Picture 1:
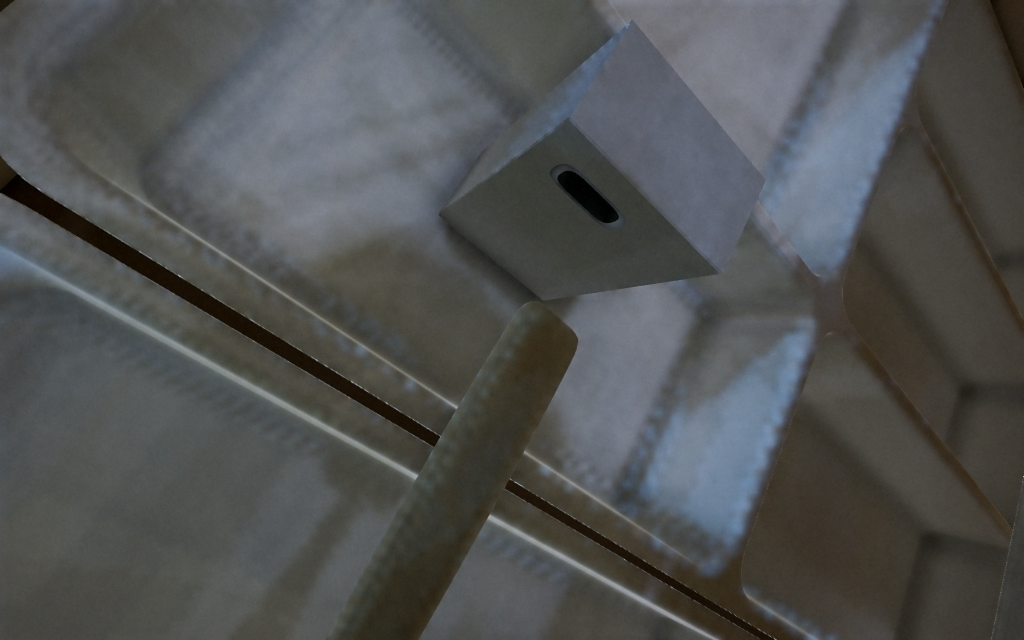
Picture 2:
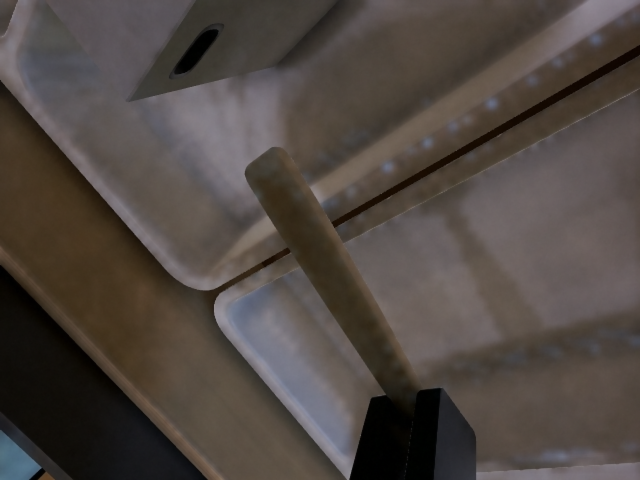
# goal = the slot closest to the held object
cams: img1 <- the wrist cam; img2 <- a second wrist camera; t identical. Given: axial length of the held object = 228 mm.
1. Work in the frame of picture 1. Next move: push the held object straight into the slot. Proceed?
No. Swing the held object's rear end 5° to the far side, pivoting on its leading end. Move the held object 6.5 mm left and 6.5 mm to the far side. Then slide it straight in.
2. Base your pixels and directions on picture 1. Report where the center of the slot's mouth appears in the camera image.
(588, 198)
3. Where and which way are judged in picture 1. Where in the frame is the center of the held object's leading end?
(555, 317)
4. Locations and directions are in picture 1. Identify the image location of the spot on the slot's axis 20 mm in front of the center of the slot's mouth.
(547, 267)
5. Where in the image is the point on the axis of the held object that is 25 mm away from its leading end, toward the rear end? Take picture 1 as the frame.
(491, 428)
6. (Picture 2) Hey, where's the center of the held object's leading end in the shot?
(260, 156)
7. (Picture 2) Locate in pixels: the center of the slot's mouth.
(195, 52)
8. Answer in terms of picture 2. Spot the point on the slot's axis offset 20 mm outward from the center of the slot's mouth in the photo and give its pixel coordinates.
(243, 117)
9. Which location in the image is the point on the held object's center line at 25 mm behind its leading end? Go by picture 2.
(310, 238)
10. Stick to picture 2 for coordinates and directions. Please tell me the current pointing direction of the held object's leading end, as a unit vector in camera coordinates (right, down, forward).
[-0.51, -0.84, -0.16]
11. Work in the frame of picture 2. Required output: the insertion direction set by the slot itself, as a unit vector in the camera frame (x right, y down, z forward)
[-0.58, -0.79, -0.19]
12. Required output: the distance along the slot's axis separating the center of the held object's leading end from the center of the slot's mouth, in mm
31.3
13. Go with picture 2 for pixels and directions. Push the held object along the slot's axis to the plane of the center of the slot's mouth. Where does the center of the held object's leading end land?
(179, 46)
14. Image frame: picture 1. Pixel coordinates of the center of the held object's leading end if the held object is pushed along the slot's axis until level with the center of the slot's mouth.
(622, 197)
